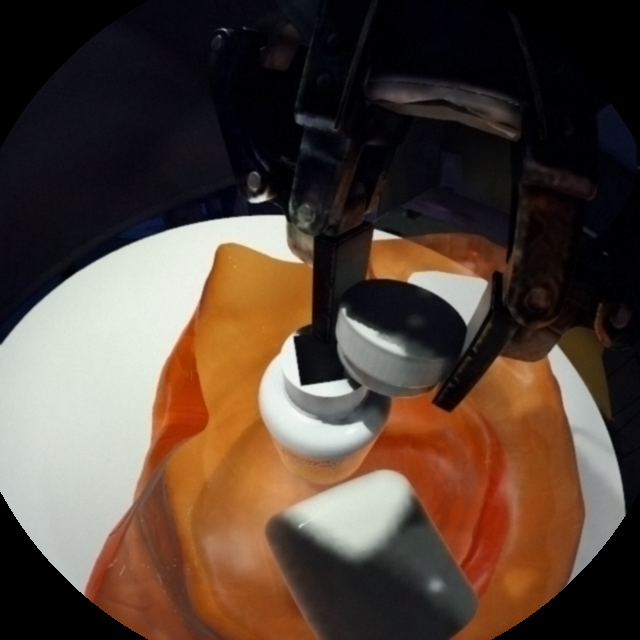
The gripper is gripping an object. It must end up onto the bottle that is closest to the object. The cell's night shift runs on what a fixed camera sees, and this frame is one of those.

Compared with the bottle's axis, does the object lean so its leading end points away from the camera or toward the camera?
Toward

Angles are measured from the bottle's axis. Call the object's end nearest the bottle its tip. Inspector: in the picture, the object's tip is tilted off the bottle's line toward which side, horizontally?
Left

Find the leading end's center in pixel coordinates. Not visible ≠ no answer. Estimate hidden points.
[392, 353]

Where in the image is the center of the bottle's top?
[327, 355]

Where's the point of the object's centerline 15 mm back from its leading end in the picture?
[406, 315]

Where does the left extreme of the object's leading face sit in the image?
[338, 339]

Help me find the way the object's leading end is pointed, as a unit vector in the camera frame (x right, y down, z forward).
[-0.10, 0.80, 0.59]

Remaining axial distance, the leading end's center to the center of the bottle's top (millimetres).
4 mm

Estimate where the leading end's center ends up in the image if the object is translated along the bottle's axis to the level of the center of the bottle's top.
[389, 360]

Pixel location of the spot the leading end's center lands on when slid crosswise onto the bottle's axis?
[328, 347]
